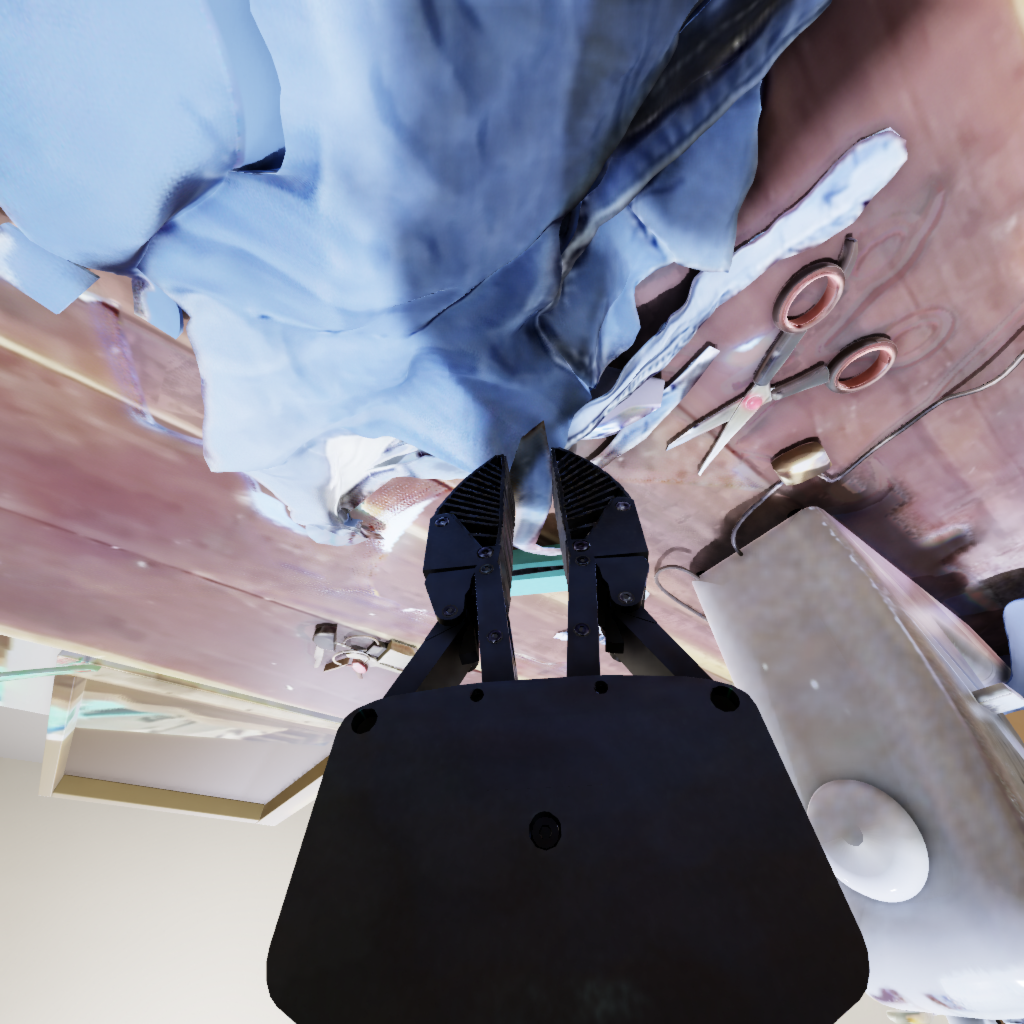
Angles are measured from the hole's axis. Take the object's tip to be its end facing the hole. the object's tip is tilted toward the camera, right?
no
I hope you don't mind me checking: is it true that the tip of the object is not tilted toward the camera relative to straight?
Yes
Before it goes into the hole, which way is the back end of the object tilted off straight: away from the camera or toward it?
The back end is tilted 2° toward the camera.
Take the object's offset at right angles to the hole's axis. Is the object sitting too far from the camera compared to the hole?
No
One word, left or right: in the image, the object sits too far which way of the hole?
right
